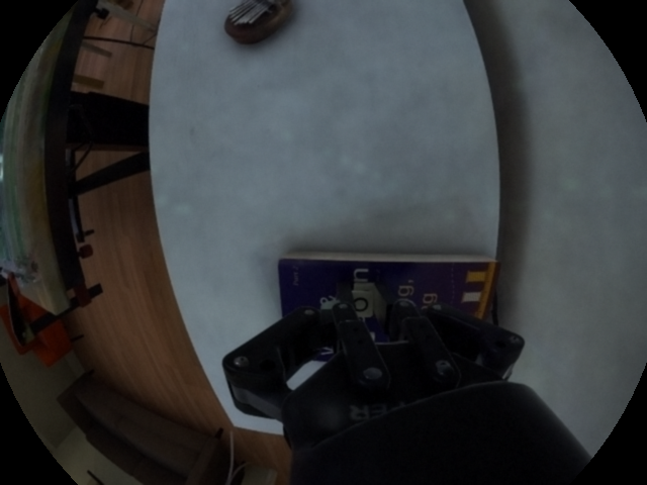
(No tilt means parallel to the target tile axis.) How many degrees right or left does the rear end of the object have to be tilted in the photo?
9° left.

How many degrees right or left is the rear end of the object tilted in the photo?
9° right.

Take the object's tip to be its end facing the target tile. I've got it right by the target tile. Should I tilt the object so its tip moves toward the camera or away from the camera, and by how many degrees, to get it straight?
Tip toward the camera, 16°

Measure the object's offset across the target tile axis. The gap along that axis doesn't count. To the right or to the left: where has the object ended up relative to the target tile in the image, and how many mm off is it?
To the left, 6 mm
